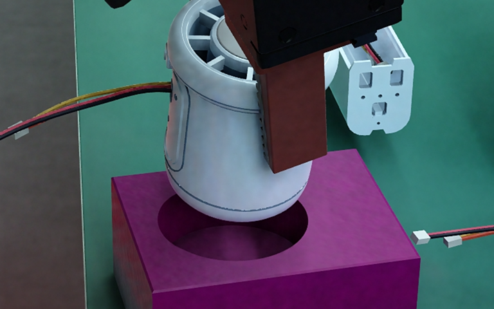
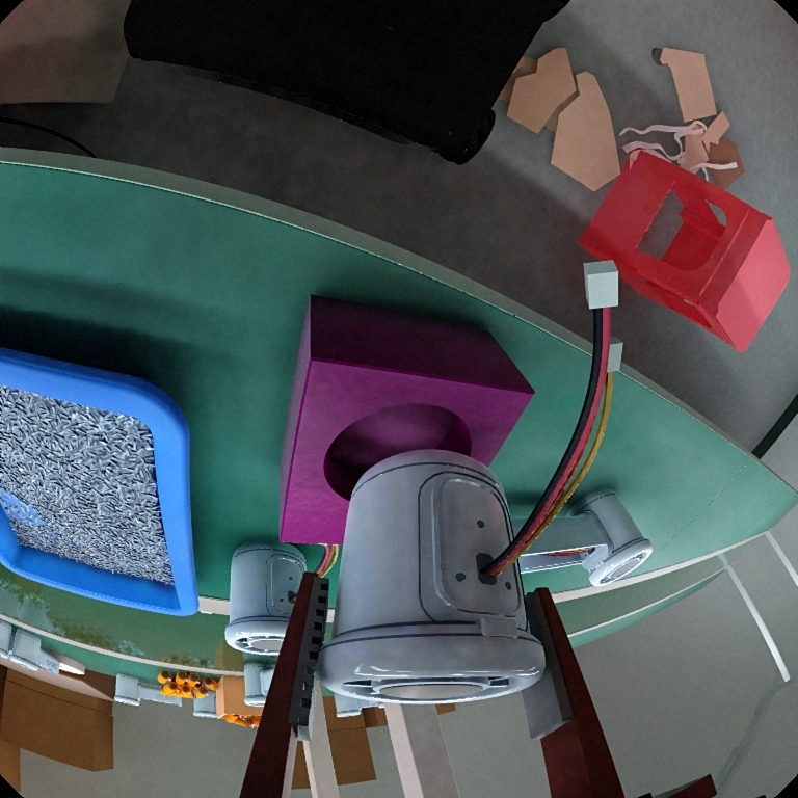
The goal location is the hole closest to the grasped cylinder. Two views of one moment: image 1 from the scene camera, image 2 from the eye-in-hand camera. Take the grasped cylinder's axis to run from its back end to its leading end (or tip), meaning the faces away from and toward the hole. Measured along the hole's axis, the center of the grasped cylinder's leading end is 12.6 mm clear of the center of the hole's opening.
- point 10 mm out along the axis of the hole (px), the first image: (233, 194)
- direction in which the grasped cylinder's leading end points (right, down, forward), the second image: [0.03, -0.60, 0.80]
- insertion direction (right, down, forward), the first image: [-0.02, 0.86, 0.52]
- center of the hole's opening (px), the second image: (400, 462)
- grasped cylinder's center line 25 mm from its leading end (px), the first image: (243, 122)
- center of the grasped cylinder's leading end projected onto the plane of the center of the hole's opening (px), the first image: (235, 205)
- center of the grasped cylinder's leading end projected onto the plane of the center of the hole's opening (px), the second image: (418, 469)
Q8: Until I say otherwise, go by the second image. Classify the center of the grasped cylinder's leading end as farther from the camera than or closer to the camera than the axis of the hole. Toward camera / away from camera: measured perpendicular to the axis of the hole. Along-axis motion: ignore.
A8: farther
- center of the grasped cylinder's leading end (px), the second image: (427, 497)
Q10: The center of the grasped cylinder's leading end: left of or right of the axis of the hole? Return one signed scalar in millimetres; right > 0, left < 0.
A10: +6
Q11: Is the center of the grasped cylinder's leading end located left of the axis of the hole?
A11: no
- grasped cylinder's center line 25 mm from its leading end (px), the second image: (429, 563)
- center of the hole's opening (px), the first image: (232, 218)
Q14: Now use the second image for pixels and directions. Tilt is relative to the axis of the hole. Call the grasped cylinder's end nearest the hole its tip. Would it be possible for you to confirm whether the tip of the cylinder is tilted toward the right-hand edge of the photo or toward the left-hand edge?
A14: It is tilted toward the right-hand edge.
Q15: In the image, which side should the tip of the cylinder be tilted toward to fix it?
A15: Left
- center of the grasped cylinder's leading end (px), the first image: (235, 175)
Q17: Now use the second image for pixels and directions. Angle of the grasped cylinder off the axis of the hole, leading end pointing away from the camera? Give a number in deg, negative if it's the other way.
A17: +4.9
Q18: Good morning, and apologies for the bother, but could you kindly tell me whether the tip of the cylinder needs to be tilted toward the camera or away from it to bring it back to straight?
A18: Toward
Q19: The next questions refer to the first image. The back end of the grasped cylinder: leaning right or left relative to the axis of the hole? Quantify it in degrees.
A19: 5.0 degrees right
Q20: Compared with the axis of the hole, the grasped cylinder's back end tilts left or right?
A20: right
